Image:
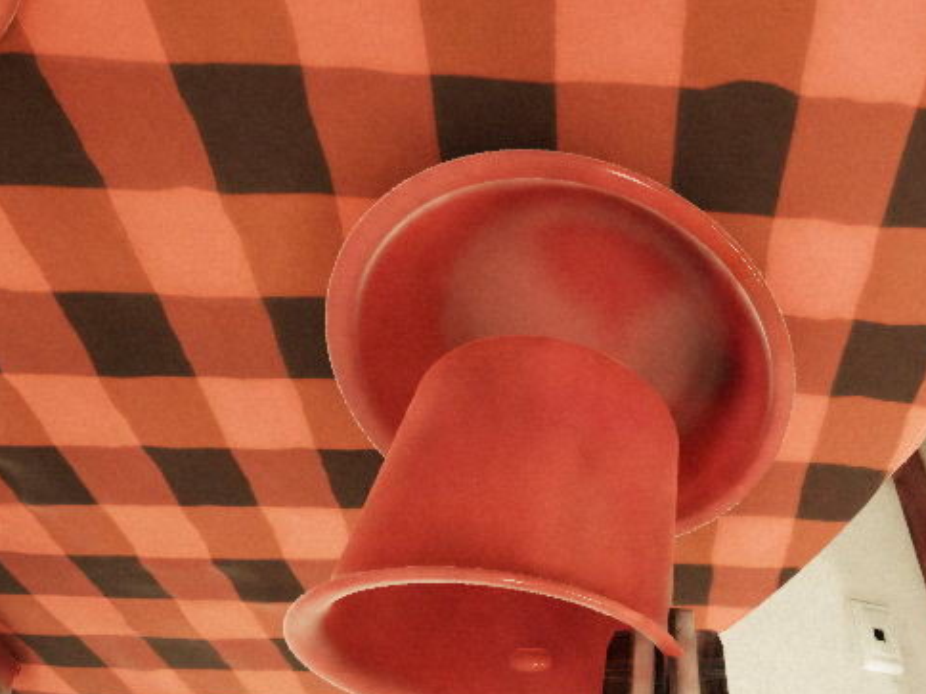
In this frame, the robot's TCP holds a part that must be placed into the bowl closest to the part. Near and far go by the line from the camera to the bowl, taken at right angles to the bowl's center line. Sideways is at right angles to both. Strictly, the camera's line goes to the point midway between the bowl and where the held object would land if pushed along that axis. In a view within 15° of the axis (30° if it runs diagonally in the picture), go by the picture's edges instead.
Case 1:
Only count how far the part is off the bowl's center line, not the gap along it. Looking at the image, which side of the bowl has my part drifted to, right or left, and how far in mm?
Left, 2.7 mm
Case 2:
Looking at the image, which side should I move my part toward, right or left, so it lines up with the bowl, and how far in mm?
Right, 2.7 mm
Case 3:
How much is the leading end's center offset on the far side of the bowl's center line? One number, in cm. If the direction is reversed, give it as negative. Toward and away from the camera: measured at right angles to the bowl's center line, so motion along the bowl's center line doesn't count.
-0.87
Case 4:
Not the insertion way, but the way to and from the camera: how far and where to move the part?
8.7 mm farther from the camera
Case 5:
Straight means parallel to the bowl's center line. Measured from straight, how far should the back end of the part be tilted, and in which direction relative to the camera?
9°, toward the camera
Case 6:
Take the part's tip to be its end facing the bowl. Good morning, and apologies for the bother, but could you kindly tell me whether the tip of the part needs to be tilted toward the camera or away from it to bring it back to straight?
Away
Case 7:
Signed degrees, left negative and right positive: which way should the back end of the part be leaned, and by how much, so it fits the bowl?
-2°
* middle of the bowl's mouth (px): (570, 400)
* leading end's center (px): (553, 431)
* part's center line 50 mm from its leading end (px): (522, 565)
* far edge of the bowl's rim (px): (531, 535)
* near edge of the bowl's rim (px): (630, 192)
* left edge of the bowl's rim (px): (339, 328)
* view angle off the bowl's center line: 36°
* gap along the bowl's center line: 3.06 cm
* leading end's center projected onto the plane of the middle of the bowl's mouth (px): (568, 378)
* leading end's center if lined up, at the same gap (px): (555, 453)
